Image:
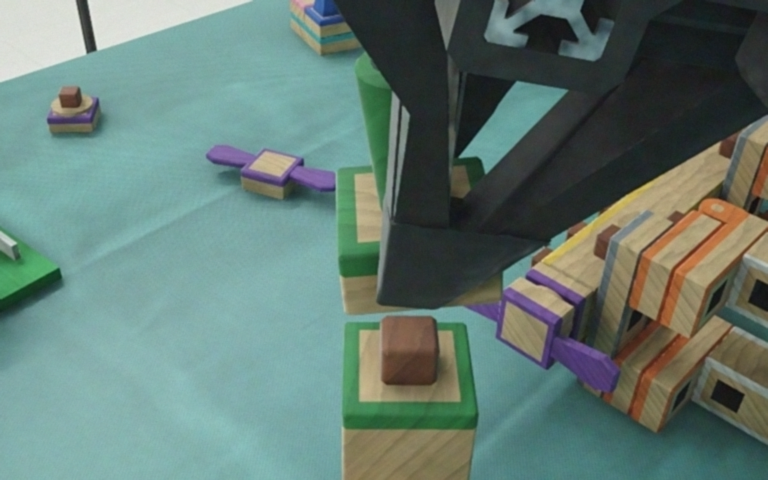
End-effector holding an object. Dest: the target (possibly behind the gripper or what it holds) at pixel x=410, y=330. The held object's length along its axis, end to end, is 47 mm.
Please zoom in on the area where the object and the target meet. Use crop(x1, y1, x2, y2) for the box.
crop(290, 180, 540, 430)
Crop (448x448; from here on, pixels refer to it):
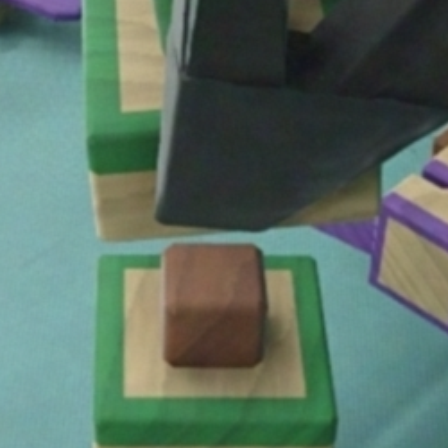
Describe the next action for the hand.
Tilt the object's top 5 degrees right, pivoting on its lower end. Move the object 1 mm left and 4 mm away from the camera. Then push it straight on.
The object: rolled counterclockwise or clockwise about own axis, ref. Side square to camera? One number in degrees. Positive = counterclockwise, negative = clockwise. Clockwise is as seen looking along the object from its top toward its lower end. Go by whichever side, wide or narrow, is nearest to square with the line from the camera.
+3
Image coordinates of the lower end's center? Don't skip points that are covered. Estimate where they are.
[228, 147]
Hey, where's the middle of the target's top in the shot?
[215, 270]
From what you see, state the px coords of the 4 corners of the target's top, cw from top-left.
[165, 236], [260, 237], [267, 305], [167, 305]
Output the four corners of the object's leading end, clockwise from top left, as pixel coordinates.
[93, 79], [342, 58], [383, 226], [98, 250]
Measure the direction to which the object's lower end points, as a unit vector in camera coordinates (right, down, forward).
[0.07, 0.79, 0.62]
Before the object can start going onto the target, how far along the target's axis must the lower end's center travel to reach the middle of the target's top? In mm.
24 mm
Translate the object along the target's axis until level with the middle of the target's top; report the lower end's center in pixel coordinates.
[218, 294]
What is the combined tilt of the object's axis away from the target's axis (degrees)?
5
